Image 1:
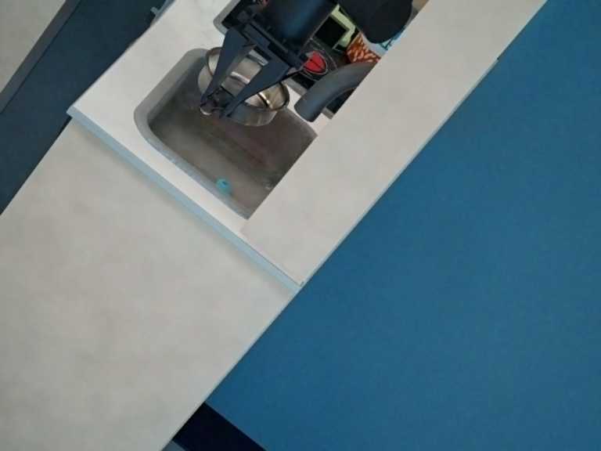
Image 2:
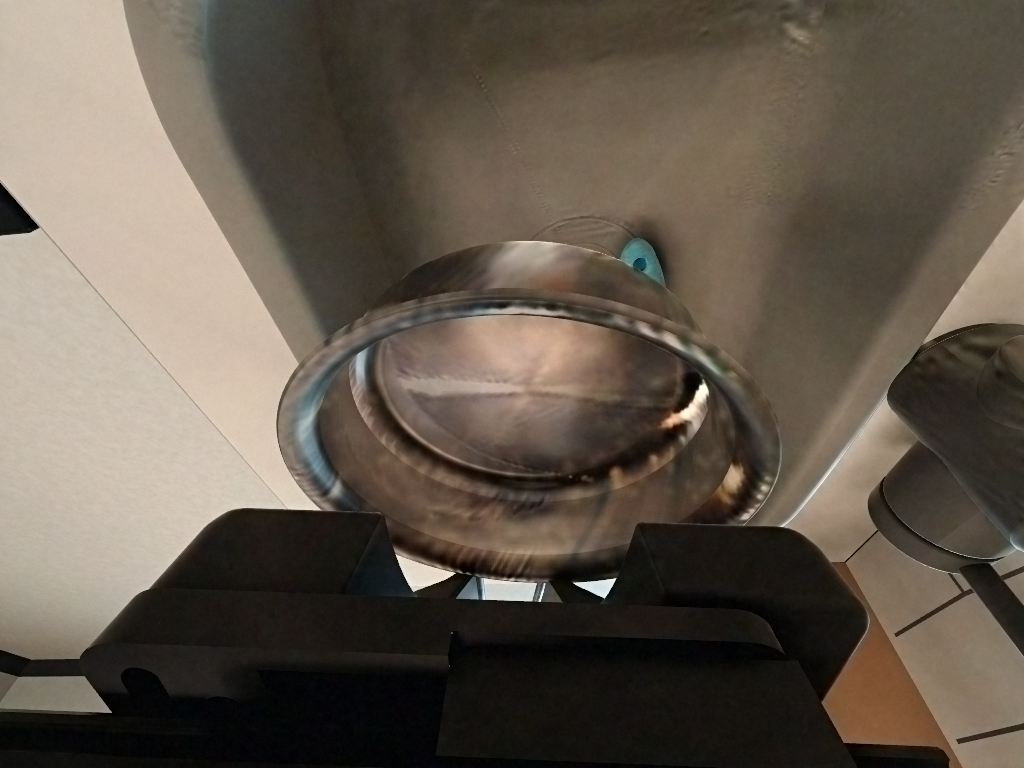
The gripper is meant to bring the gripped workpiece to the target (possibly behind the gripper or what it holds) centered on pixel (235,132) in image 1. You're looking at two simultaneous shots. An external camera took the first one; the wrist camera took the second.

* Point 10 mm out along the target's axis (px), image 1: [241, 125]
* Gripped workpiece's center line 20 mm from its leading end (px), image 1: [242, 85]
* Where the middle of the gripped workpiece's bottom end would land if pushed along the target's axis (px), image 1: [224, 111]
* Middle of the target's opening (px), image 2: [599, 398]
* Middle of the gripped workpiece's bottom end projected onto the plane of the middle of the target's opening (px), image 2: [525, 351]
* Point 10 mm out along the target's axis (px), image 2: [604, 422]
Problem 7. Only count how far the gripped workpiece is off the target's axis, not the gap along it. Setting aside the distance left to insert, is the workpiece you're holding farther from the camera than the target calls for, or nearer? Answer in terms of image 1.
Farther
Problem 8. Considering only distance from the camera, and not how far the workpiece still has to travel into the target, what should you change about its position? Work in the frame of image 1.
Move it closer to the camera
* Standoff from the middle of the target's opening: 16.4 mm
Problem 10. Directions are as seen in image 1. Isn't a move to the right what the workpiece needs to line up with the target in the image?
Yes
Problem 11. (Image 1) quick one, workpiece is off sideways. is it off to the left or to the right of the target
to the left
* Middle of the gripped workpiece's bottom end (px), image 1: [233, 100]
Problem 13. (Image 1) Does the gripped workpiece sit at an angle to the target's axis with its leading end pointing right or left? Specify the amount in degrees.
4 deg right
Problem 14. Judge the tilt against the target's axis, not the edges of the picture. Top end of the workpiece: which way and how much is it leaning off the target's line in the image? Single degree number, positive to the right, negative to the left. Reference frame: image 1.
-4°
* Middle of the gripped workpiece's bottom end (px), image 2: [526, 390]
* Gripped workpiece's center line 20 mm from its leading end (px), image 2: [520, 453]
